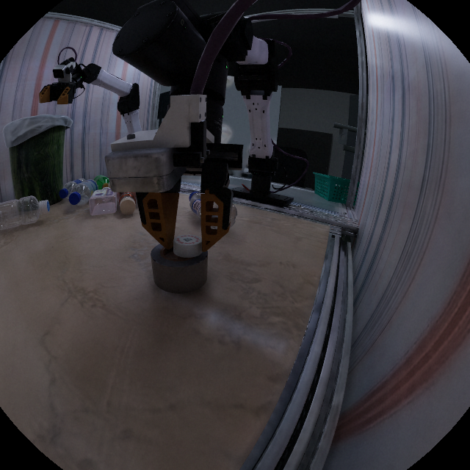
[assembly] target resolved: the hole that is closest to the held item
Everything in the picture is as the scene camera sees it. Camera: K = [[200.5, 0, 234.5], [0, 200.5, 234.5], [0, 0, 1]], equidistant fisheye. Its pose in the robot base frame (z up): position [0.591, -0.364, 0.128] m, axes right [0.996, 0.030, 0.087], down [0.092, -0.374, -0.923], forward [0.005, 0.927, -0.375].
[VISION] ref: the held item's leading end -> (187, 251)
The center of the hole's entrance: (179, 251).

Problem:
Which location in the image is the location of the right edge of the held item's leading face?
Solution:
(202, 250)

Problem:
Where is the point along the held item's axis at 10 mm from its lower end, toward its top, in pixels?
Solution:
(187, 242)

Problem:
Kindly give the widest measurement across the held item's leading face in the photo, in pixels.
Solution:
29

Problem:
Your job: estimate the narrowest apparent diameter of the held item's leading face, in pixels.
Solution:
13

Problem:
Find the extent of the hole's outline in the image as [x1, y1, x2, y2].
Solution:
[163, 244, 195, 259]

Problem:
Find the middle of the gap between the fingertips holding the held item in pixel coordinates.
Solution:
(187, 249)

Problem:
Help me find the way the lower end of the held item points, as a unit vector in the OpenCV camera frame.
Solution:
[-0.08, 0.93, 0.35]

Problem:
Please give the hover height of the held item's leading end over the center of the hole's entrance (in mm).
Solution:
1

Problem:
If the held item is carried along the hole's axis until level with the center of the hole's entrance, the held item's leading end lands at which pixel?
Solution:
(187, 251)

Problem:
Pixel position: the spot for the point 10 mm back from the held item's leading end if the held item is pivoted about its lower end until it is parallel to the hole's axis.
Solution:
(187, 242)

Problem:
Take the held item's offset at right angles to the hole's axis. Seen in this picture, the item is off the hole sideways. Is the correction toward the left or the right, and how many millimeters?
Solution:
Toward the left, 9 mm

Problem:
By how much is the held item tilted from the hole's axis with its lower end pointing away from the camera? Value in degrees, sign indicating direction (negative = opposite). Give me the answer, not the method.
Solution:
-2

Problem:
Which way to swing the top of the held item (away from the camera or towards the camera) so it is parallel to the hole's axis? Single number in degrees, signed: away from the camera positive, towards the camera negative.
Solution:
-2

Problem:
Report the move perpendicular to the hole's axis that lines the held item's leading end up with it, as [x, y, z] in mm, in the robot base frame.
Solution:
[-8.9, -2.2, 0.0]

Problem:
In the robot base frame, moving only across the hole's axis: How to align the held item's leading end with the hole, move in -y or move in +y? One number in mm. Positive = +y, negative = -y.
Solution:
-2

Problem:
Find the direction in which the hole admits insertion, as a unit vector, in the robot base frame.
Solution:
[0.00, 0.00, -1.00]

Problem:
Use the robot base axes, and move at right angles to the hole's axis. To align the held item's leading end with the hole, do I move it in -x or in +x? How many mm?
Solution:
9 mm -x

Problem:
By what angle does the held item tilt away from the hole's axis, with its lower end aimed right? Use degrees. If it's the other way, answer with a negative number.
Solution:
0

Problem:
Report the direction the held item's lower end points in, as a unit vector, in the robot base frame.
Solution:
[0.01, -0.03, -1.00]
